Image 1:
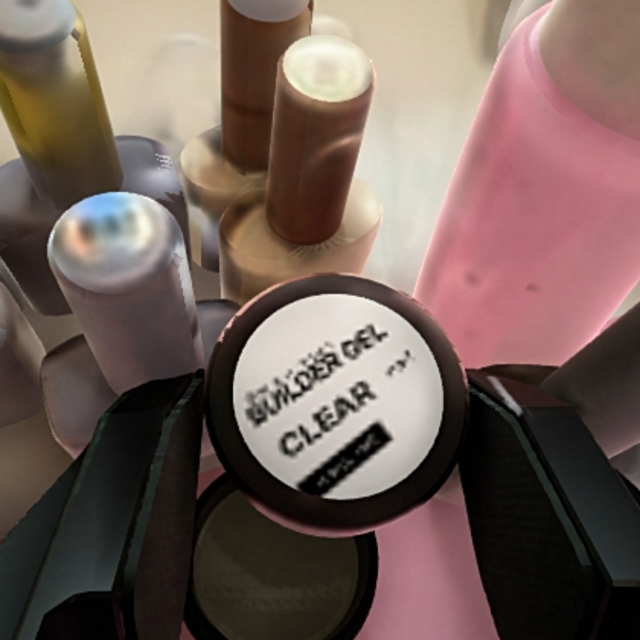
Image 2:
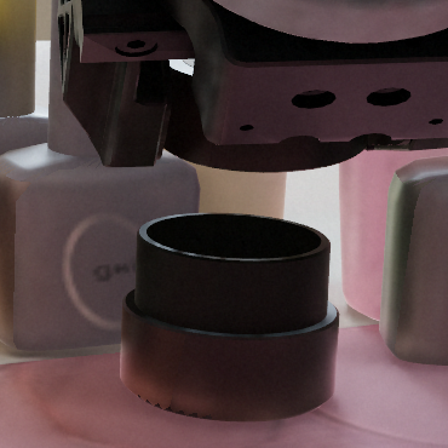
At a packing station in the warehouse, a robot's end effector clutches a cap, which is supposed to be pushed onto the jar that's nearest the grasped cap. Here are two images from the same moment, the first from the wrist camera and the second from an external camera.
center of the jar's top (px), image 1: [280, 554]
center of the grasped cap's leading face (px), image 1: [331, 415]
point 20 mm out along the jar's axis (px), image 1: [289, 537]
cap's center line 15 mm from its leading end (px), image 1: [339, 392]
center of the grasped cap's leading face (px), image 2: [262, 140]
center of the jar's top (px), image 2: [233, 235]
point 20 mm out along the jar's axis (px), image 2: [240, 119]
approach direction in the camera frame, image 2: [-0.04, 0.97, 0.24]
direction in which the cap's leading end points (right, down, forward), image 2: [0.02, 0.94, 0.34]
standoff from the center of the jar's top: 12.3 mm
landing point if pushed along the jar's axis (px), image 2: [258, 207]
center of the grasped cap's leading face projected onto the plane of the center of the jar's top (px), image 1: [321, 437]
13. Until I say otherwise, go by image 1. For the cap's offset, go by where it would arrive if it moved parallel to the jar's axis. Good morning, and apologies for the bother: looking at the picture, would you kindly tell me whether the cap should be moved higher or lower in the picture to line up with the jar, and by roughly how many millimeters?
Lower, by 19.7 mm
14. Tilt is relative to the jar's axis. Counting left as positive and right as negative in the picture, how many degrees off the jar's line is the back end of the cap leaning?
3.4°
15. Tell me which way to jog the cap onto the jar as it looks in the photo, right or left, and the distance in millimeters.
Left, 6.9 millimeters
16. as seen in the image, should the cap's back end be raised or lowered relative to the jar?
it should be raised.
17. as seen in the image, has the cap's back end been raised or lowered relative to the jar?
it's been lowered.
